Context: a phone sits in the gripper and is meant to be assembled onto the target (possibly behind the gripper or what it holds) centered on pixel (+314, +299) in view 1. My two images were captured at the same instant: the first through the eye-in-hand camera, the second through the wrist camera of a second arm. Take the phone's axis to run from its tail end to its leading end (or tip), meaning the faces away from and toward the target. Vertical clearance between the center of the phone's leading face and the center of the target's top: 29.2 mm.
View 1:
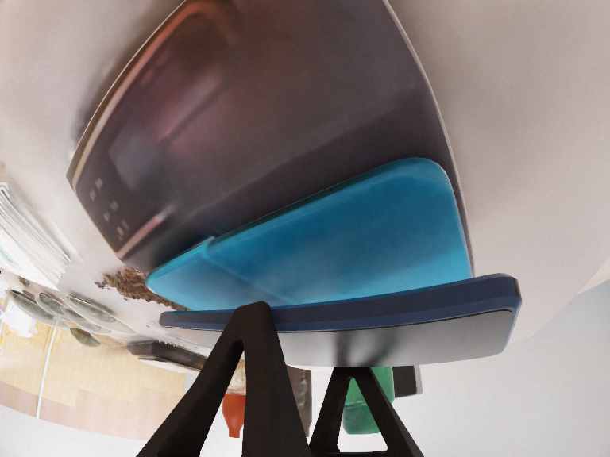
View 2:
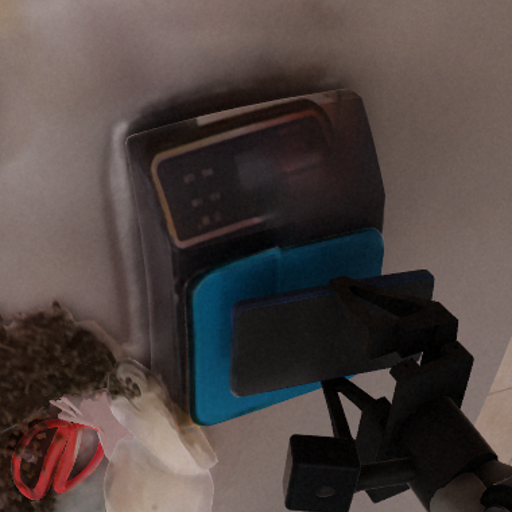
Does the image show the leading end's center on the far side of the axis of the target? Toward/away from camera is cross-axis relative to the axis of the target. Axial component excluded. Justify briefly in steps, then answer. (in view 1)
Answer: View 1: leading end at (312, 334), target at (314, 299)
View 2: leading end at (332, 328), target at (290, 332)
Let g be the gap along the axis, d the offset away from view 1's camera, and s the offset to the right in view 1
s ≈ -0.8 mm
In view 1 it looks 16.4 mm out along the axis: 0.92 g + 0.38 d = 16.4
In view 2 it looks -25.6 mm across the axis (down is positive): 0.94 d - 0.34 s = -25.6
Solving: g = 29.2 mm, d = -27.5 mm
So: no

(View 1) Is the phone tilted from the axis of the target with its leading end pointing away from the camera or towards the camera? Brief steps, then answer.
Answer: If it were straight, the phone would be seen about 75° from end-on
It's seen about 76° from end-on
Its tail end leans 76 - 75 = 1° away from the camera, so its leading end points towards the camera
So: towards

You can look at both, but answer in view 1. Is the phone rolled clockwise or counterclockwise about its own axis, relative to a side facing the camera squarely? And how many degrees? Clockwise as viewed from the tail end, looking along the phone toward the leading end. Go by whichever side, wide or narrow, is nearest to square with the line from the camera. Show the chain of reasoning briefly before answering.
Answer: Across its leading end, its midline runs from (206, 332) to (509, 311)
Square to the camera, that would run from (154, 301) to (475, 344)
So it's rolled about 35° counterclockwise
So: 35° counterclockwise

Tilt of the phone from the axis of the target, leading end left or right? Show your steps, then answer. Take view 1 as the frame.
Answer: Leading end at (312, 334)
10 mm back along its center line: (309, 355)
If it were straight, that would be at (313, 355)
The difference has a component of 3.2 px left
At about 2.25 px/mm, that's 3.2 / 2.25 = 1.4 mm
Its tail end leans asin(1.4 / 10) = 8° that way, so its leading end points right
So: right
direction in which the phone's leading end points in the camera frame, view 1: [0.14, -0.80, 0.58]
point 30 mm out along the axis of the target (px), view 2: (313, 360)
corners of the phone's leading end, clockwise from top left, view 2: (228, 300), (429, 266), (414, 355), (227, 391)
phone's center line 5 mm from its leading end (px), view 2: (335, 333)
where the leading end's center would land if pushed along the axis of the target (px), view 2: (308, 301)
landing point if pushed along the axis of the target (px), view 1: (312, 279)

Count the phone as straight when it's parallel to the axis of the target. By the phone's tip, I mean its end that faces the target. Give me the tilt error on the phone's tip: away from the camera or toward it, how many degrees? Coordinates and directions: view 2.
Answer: Away from the camera, 7°

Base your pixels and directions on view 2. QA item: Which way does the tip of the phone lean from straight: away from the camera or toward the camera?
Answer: The tip leans 7° away from the camera.
